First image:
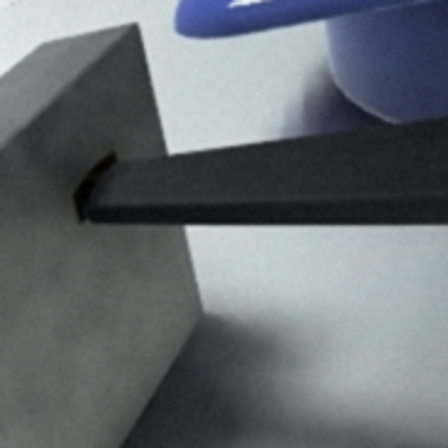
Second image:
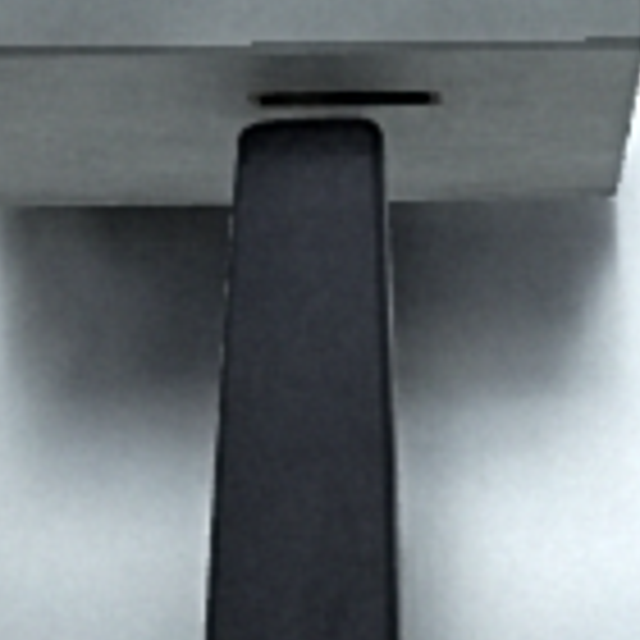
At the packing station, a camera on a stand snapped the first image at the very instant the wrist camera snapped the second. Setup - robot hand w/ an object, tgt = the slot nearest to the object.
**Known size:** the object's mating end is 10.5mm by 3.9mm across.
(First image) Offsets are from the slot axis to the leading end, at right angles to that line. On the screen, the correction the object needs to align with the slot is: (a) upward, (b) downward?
(a) upward

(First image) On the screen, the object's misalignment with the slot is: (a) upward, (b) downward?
(b) downward

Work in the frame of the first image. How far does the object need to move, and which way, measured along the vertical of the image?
1 mm toward the top

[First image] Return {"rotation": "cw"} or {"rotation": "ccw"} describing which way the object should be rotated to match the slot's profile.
{"rotation": "cw"}

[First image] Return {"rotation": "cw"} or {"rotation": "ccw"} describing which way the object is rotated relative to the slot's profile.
{"rotation": "ccw"}

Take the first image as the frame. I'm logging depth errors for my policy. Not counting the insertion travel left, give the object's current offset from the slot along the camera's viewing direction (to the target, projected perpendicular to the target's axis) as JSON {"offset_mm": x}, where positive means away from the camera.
{"offset_mm": -2}

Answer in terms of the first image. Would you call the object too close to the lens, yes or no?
Yes

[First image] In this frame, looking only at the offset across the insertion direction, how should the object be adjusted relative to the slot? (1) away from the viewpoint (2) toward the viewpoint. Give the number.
1

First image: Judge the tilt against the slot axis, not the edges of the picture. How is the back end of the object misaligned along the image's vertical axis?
Tilted up

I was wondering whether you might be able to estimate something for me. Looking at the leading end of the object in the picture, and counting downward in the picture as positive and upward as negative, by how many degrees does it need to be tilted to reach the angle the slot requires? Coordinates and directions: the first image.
-4°

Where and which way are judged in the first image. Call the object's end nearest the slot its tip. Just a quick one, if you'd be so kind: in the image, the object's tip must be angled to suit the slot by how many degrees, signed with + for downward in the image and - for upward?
-4°

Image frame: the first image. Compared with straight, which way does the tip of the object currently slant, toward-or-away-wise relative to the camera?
Away from the camera
